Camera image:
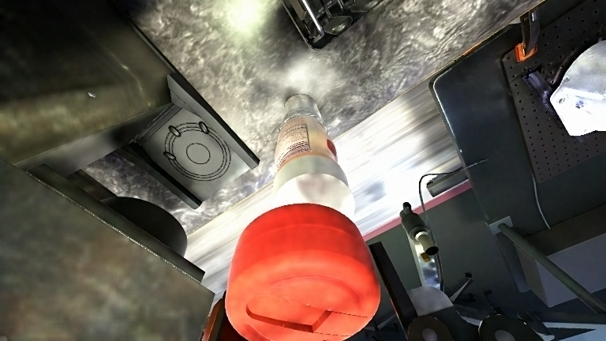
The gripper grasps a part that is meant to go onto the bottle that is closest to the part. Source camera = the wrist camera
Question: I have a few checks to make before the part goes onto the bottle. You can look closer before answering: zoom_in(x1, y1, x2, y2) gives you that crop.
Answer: zoom_in(160, 91, 410, 341)
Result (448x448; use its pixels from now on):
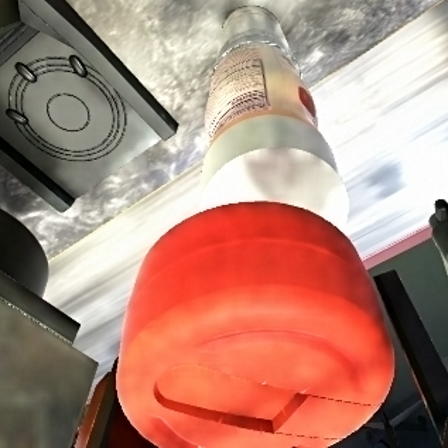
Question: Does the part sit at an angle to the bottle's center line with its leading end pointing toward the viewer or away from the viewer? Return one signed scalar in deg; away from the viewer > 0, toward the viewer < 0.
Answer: 0.0
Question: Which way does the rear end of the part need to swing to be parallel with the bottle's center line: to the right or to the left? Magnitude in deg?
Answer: Left, 1.2°
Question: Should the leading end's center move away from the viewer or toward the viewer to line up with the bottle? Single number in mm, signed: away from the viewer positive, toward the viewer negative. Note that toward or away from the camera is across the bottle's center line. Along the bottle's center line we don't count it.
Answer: 7
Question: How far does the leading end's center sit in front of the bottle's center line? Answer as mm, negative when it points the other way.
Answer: 7
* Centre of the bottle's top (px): (274, 215)
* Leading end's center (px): (250, 294)
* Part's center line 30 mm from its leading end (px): (256, 392)
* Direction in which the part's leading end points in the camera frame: [-0.06, -0.47, 0.88]
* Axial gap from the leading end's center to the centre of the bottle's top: 47 mm
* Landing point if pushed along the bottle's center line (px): (248, 204)
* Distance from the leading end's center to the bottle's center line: 13 mm
